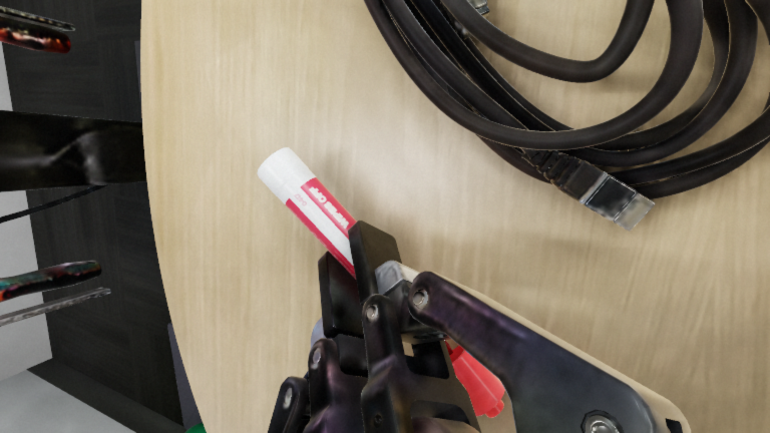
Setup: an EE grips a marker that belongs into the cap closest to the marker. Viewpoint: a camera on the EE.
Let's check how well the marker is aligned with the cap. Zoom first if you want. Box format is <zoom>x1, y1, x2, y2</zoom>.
<zoom>400, 310, 510, 420</zoom>
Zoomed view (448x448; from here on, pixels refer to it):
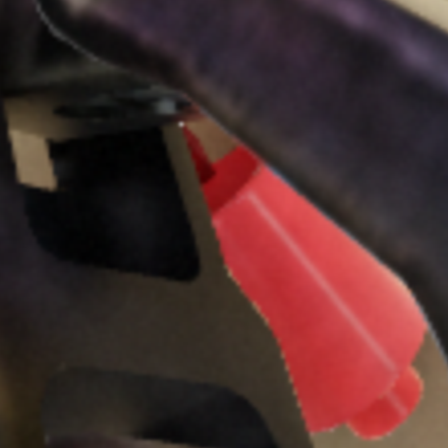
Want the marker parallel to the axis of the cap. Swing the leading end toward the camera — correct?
yes
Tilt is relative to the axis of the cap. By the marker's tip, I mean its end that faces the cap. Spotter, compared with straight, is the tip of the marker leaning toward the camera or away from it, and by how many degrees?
Away from the camera, 9°
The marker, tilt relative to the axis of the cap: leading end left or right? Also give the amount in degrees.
right, 4 degrees
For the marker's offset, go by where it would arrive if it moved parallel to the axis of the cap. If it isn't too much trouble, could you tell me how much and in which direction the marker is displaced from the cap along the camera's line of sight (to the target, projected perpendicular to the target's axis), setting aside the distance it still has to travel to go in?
2.5 mm toward the camera
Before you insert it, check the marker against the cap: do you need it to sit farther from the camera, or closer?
Farther
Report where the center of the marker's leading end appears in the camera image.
(206, 175)
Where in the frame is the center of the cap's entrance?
(215, 188)
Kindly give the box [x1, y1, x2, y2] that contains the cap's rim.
[166, 144, 265, 234]
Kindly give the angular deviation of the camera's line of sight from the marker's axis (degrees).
66 degrees
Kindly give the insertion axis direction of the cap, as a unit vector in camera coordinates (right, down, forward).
[0.64, 0.76, -0.15]
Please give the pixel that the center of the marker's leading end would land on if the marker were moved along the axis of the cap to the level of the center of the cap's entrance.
(220, 192)
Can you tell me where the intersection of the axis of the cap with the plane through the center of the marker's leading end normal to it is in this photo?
(201, 172)
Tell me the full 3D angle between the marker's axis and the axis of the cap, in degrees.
10 degrees
